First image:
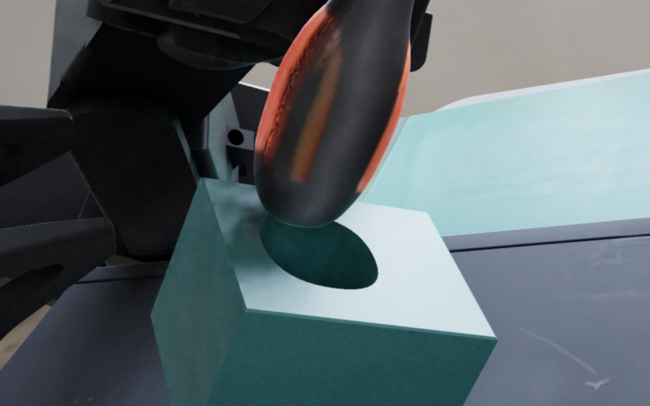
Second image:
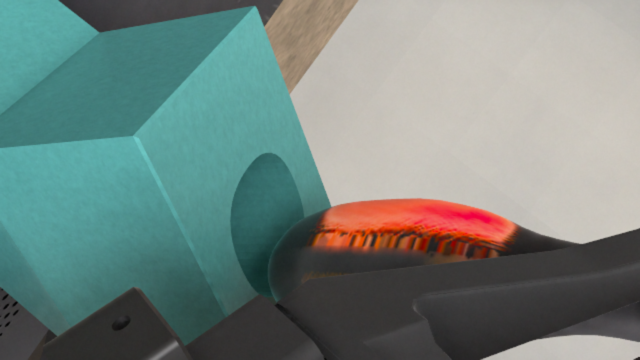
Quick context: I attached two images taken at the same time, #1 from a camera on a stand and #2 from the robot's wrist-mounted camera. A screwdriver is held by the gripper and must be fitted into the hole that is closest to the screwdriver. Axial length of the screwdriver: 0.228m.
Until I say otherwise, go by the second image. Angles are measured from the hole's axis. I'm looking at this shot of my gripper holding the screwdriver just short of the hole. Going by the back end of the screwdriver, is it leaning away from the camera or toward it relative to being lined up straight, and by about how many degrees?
Toward the camera, 6°
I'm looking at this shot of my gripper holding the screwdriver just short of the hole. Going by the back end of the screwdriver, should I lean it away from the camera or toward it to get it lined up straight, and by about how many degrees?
Away from the camera, 6°
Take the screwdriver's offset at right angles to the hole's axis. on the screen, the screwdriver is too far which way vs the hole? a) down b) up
a
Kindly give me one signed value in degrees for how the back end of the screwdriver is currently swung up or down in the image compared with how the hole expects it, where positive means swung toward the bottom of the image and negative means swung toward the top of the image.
+3°
